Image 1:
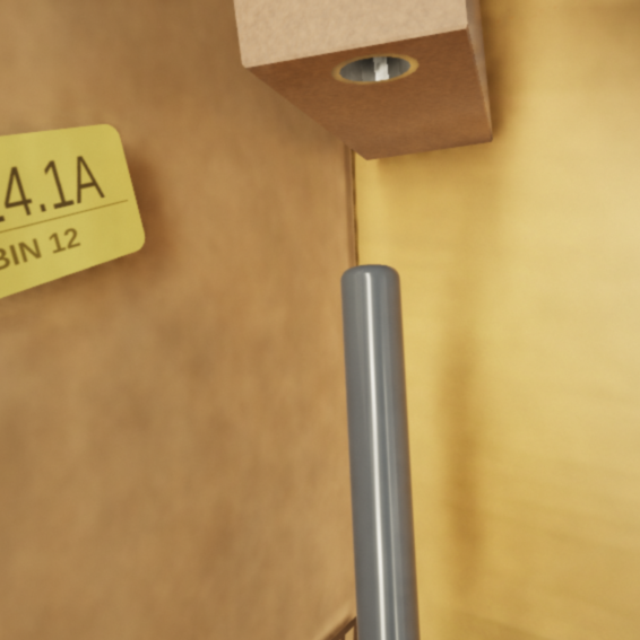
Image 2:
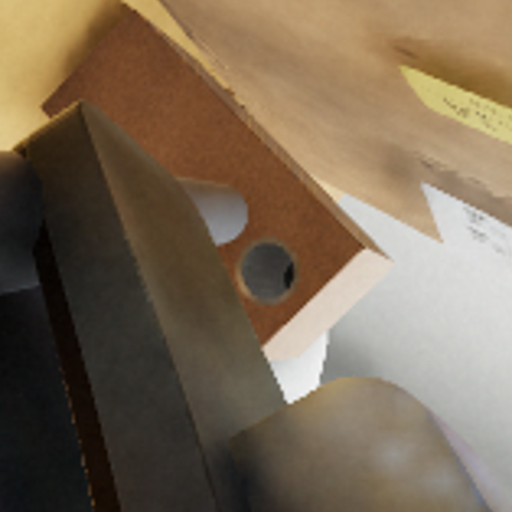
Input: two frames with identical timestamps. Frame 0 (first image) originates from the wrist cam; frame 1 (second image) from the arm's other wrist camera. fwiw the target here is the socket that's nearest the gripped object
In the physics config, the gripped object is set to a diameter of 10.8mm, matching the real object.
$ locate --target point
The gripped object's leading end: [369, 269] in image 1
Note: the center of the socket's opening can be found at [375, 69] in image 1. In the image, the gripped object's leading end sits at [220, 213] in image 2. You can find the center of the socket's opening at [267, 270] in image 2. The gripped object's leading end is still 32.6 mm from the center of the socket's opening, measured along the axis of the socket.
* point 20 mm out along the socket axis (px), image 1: [388, 190]
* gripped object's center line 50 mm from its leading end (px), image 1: [384, 548]
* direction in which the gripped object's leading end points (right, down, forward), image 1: [-0.06, -0.99, 0.10]
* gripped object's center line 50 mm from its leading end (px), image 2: [144, 216]
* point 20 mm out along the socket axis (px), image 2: [238, 264]
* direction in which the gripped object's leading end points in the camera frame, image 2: [0.23, 0.10, 0.97]
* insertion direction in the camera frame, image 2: [0.38, 0.23, 0.90]
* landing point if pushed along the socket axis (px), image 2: [270, 232]
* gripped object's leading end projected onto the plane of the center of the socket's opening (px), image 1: [348, 85]

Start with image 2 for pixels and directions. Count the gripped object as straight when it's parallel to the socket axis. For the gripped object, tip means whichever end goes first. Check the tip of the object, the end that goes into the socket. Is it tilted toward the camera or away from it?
Away from it

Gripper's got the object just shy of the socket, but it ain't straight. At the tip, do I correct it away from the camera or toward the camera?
Toward

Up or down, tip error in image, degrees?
Up 5°

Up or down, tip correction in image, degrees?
Down 5°

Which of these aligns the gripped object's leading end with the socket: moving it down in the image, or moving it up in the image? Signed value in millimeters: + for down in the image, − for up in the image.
8.1

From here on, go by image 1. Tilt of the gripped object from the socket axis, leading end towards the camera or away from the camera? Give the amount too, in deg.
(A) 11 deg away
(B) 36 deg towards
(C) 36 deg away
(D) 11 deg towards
A

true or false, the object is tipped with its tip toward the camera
false
